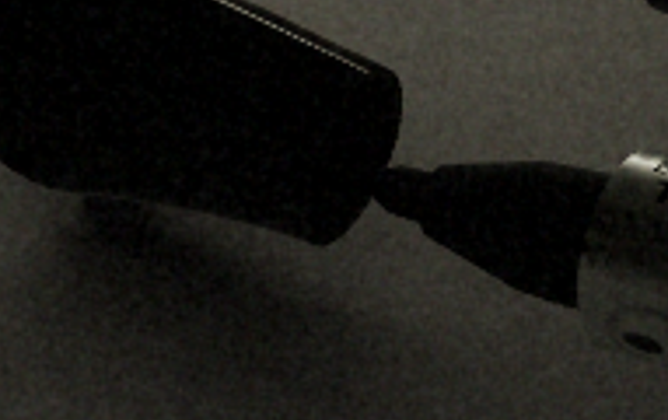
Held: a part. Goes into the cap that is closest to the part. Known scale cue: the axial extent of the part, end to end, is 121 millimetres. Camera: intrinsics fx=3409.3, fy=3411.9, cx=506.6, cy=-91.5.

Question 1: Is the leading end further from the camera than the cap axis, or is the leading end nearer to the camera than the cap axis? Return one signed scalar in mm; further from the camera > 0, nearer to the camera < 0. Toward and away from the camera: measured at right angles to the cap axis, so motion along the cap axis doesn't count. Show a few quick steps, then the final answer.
Leading end at [367, 181], cap at [352, 157]
Gap along the axis ≈ 3.9 mm
Pushed straight in, it lands at [325, 163]
Its miss has a component of 22.6 px nearer to the camera
Scale that way ≈ 4.86 px/mm
Offset = 22.6 / 4.86 = 4.7 mm
Final answer: -4.7
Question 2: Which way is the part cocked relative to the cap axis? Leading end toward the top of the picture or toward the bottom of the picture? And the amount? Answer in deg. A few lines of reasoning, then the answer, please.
Leading end at [367, 181]
20 mm back along its center line: [586, 238]
If it were straight, that would be at [588, 278]
The difference has a component of 35.0 px toward the top of the picture
At about 13.14 px/mm, that's 35.0 / 13.14 = 2.7 mm
Its rear end leans asin(2.7 / 20) = 8° that way, so its leading end points toward the bottom of the picture
Final answer: down, 8°
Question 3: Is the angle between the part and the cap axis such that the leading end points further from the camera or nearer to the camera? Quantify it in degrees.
further, 9°
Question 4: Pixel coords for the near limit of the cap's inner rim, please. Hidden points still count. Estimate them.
[322, 144]
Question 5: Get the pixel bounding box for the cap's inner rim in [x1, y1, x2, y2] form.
[307, 79, 396, 235]
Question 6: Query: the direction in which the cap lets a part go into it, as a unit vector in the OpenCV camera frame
[-0.86, -0.34, 0.37]
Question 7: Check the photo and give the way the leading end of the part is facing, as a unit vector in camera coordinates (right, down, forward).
[-0.85, -0.18, 0.49]
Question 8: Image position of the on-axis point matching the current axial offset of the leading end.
[394, 175]
